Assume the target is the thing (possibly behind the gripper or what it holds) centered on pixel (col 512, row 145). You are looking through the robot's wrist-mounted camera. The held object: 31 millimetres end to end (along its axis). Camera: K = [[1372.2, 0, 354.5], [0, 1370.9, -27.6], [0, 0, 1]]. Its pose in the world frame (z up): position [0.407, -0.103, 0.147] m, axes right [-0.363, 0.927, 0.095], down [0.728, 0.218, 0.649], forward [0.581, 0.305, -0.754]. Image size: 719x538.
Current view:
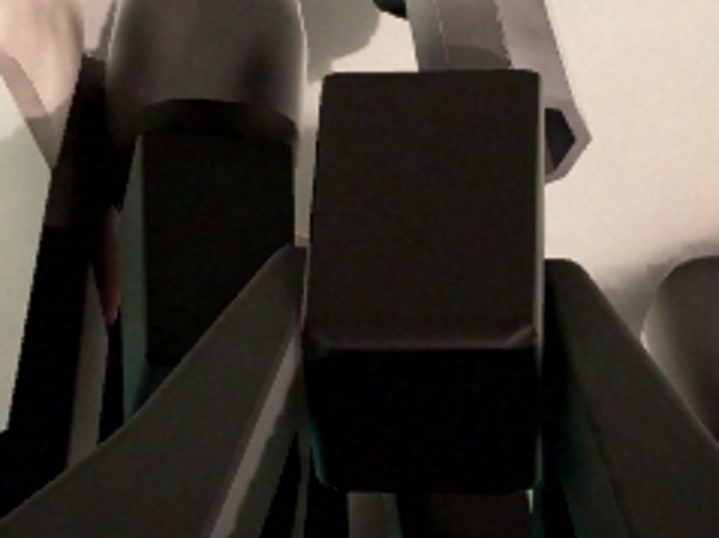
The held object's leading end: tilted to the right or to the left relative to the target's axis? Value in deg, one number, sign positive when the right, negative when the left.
7
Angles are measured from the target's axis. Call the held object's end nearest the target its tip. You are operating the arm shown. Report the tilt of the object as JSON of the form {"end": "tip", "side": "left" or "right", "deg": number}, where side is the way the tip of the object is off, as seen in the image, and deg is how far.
{"end": "tip", "side": "right", "deg": 7}
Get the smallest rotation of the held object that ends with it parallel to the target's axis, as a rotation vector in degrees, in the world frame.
[-14, 8, 0]
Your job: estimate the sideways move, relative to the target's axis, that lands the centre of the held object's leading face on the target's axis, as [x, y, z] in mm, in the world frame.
[0.0, 8.7, 0.0]
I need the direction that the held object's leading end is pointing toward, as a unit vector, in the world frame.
[0.14, 0.24, -0.96]
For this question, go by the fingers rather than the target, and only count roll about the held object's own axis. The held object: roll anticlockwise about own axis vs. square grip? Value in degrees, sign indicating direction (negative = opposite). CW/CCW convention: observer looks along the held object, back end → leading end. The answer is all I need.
5
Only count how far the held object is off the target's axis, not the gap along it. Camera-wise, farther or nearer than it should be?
Nearer
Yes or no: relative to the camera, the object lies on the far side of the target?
No
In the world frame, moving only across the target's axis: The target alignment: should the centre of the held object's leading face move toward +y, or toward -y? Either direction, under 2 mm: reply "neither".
+y
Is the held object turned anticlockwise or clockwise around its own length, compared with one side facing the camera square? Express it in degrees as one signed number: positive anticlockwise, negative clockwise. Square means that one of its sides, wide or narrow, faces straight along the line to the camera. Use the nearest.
5
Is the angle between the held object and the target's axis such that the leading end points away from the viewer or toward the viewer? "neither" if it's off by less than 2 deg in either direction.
away
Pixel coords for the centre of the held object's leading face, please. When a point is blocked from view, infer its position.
(435, 162)
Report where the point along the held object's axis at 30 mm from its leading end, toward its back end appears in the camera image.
(423, 411)
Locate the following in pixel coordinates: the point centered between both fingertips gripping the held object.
(425, 309)
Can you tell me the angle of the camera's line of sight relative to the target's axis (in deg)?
49 deg
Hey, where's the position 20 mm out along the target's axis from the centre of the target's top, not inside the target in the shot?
(556, 323)
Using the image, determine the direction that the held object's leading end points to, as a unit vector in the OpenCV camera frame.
[0.08, -0.47, 0.88]
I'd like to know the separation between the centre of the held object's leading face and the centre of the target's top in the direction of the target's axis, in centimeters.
0.41 cm
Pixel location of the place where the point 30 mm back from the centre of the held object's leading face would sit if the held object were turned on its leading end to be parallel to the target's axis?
(492, 466)
